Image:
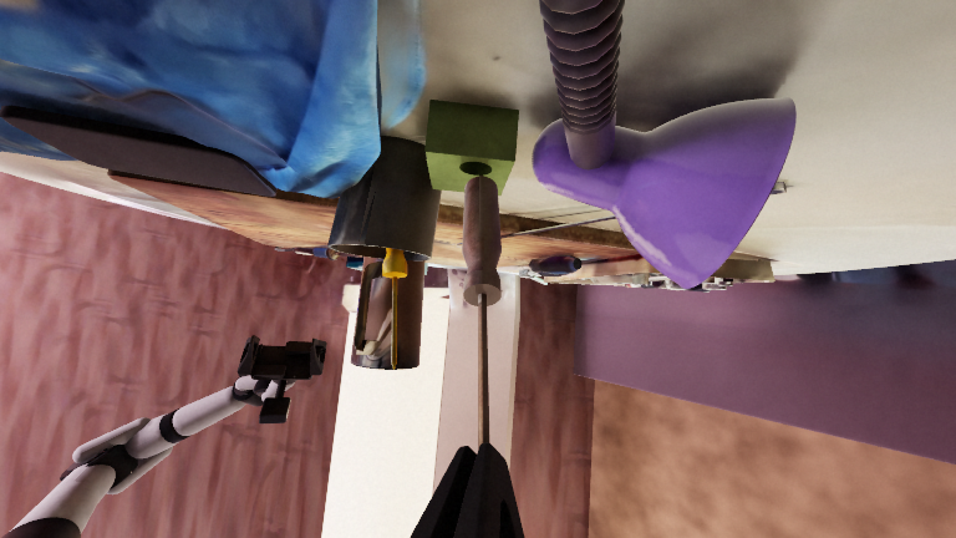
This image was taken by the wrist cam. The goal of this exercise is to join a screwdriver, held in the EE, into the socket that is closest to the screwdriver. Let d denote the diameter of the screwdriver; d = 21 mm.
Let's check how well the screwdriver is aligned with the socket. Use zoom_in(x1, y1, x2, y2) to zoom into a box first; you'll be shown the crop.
zoom_in(390, 130, 580, 320)
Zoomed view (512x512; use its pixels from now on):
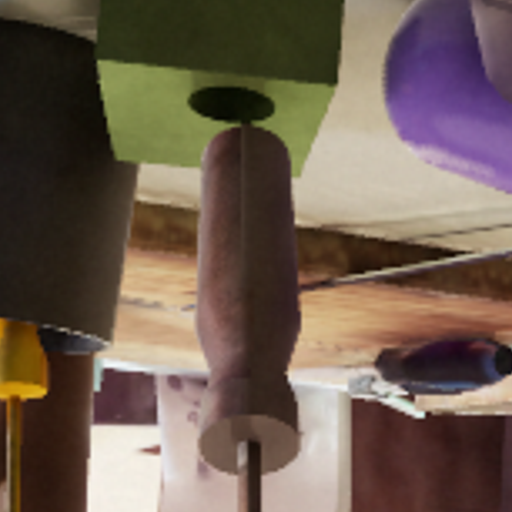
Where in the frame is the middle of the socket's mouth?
[231, 105]
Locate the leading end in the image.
[246, 153]
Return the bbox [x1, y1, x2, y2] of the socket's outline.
[187, 86, 276, 123]
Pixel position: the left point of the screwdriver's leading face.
[208, 151]
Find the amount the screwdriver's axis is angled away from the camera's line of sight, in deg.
35°
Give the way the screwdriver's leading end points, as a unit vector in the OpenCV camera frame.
[0.00, -0.75, 0.66]
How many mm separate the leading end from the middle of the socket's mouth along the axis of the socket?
12.5 mm
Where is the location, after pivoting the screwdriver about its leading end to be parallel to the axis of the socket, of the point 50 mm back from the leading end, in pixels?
[228, 359]
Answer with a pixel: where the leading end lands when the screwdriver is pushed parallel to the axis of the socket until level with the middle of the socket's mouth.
[250, 103]
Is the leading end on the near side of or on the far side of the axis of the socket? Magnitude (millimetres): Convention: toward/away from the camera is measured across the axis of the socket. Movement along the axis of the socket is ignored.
near side, 2.2 mm
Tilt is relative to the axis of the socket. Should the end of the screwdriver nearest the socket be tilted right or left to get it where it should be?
right
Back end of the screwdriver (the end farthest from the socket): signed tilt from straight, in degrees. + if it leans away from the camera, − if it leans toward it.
-35°
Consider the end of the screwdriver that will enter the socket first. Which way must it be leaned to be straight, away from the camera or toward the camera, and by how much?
Toward the camera, 35°
